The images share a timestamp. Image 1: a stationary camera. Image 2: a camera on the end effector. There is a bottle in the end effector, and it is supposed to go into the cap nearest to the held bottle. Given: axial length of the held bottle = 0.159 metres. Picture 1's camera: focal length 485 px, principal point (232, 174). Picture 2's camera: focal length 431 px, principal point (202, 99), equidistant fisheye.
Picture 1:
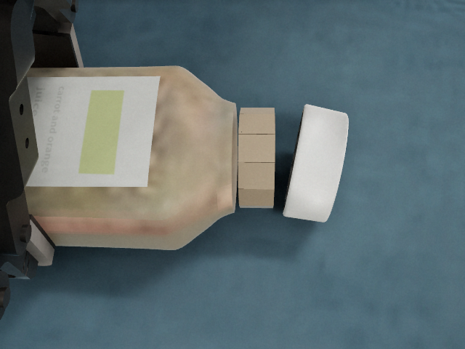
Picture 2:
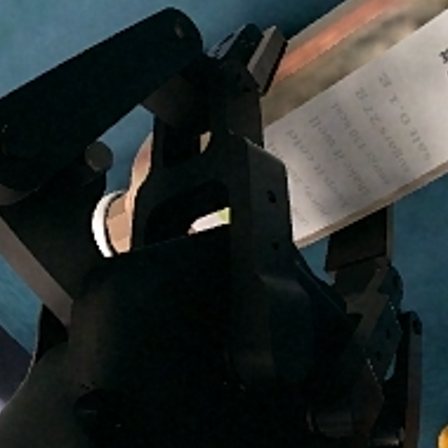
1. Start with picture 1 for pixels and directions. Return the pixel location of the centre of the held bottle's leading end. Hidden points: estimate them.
(273, 158)
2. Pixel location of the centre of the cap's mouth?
(293, 160)
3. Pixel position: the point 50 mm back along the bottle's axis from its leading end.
(135, 157)
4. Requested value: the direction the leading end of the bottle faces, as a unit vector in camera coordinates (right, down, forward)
[1.00, 0.01, -0.06]
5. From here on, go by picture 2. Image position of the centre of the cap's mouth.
(134, 234)
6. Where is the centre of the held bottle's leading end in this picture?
(138, 233)
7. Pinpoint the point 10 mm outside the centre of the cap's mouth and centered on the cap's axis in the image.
(152, 229)
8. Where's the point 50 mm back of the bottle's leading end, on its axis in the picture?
(231, 185)
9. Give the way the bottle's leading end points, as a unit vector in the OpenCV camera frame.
[-0.75, 0.51, 0.41]
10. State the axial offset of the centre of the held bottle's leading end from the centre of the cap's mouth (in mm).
7 mm
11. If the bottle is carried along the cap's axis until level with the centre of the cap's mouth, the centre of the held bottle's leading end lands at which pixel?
(126, 236)
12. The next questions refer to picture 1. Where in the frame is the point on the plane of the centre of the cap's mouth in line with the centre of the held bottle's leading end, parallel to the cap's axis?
(293, 162)
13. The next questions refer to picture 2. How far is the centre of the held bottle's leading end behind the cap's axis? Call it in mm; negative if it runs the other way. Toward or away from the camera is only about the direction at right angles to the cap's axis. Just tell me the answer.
-6
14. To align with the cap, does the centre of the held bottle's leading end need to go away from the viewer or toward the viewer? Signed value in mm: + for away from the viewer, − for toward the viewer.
6
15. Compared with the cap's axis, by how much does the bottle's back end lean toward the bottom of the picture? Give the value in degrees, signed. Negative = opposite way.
-9.9
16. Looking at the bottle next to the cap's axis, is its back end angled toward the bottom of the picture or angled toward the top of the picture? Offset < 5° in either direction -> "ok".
up
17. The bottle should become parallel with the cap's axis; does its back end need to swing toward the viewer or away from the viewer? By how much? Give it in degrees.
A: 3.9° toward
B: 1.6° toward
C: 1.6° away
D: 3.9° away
D
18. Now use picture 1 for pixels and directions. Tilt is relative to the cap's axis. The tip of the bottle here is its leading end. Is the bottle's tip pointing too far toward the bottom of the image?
No
